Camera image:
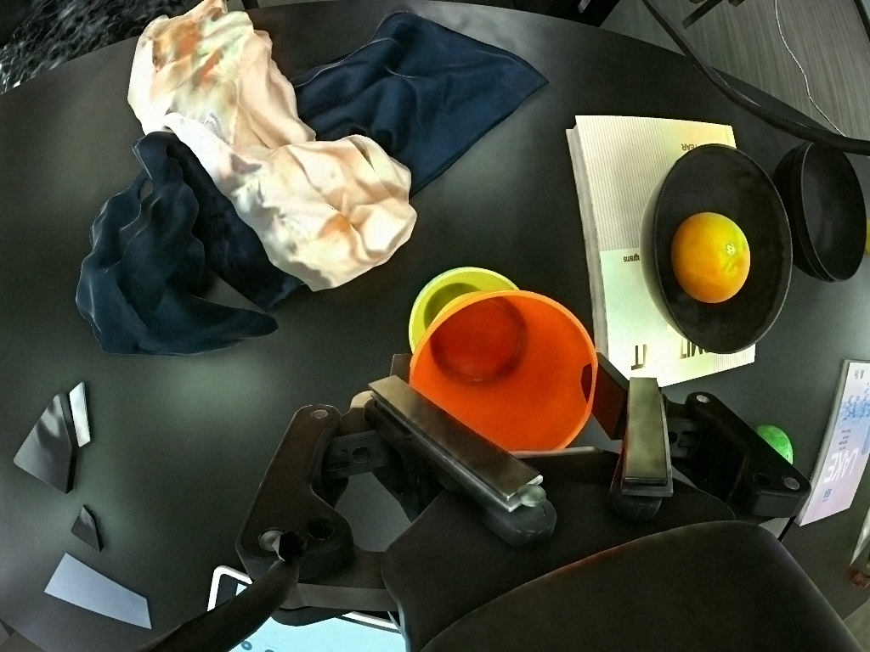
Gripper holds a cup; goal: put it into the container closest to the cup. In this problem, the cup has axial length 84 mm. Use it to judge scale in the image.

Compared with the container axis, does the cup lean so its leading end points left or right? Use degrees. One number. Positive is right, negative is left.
1
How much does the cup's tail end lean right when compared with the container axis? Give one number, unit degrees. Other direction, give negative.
-1
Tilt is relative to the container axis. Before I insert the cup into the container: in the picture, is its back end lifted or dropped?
Dropped
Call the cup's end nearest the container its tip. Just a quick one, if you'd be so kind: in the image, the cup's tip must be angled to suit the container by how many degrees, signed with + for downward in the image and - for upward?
+5°
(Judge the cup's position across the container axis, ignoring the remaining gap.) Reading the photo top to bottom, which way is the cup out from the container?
Toward the bottom
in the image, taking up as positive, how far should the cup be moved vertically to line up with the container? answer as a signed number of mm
+2.9 mm
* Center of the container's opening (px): (472, 331)
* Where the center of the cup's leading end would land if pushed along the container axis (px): (476, 336)
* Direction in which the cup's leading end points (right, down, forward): [-0.03, -0.20, 0.98]
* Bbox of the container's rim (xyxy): [412, 271, 530, 389]
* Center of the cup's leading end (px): (478, 339)
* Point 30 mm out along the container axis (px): (480, 339)
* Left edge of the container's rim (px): (411, 332)
